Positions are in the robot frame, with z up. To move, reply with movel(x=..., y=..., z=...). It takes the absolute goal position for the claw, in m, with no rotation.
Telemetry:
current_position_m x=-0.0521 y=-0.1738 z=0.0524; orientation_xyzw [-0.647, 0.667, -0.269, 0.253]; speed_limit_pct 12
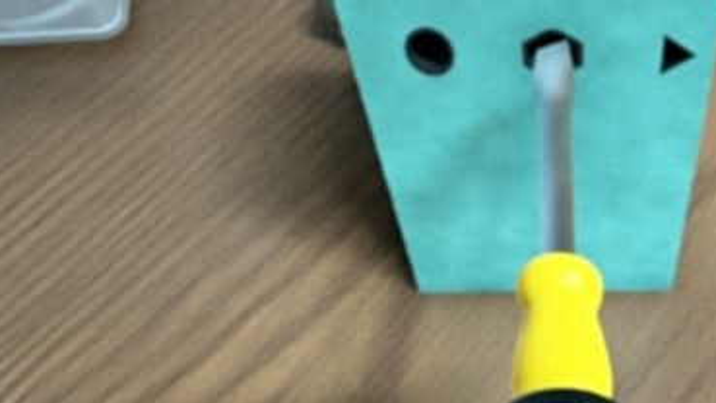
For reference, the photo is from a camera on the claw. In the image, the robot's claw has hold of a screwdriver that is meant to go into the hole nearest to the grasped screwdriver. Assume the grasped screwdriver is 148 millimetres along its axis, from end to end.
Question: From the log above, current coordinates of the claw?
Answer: x=-0.0521 y=-0.1738 z=0.0524
